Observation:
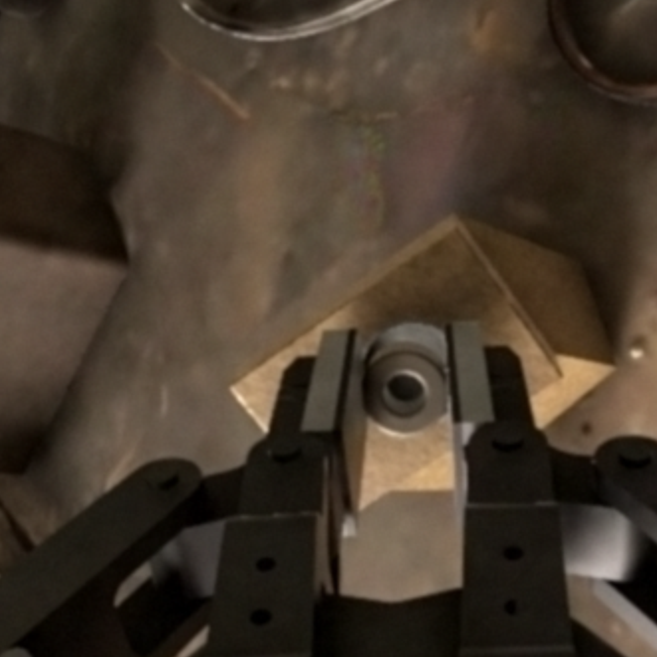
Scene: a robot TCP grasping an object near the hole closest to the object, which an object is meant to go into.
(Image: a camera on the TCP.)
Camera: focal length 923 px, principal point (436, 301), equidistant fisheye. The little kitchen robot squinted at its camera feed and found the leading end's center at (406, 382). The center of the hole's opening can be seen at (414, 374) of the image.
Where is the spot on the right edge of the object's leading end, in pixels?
(448, 385)
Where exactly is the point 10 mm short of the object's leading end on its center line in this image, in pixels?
(404, 393)
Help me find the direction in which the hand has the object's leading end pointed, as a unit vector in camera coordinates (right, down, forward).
[0.00, -0.13, 0.99]
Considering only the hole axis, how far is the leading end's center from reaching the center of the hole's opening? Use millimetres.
4 mm
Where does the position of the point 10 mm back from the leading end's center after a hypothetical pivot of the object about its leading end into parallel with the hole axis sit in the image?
(404, 400)
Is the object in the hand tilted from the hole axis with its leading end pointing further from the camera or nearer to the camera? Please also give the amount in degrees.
7° further
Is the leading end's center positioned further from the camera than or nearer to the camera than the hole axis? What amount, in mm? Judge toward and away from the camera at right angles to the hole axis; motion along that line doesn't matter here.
0 mm
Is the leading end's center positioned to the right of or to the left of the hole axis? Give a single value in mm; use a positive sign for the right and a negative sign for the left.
-2
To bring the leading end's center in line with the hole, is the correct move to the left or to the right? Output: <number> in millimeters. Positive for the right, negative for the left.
2
